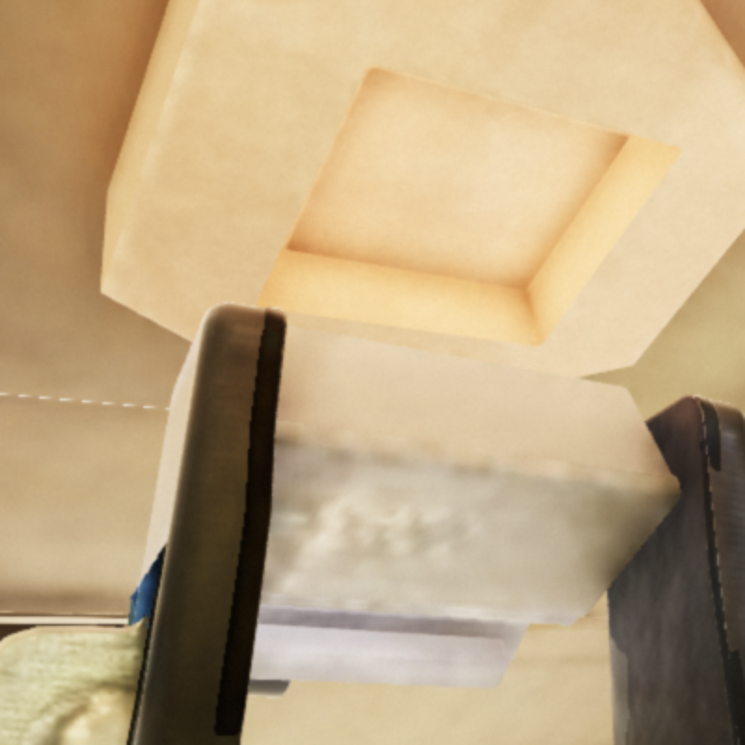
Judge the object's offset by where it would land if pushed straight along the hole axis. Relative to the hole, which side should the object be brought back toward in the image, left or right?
Right
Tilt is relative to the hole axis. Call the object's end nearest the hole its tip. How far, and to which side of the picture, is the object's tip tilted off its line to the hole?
3° to the left
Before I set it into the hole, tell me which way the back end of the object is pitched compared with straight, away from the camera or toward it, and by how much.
Toward the camera by 18°
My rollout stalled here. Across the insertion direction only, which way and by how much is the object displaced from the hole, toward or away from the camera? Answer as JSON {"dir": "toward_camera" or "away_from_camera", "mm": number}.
{"dir": "away_from_camera", "mm": 6.2}
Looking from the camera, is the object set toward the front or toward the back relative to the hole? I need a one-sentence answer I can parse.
It is set toward the back.
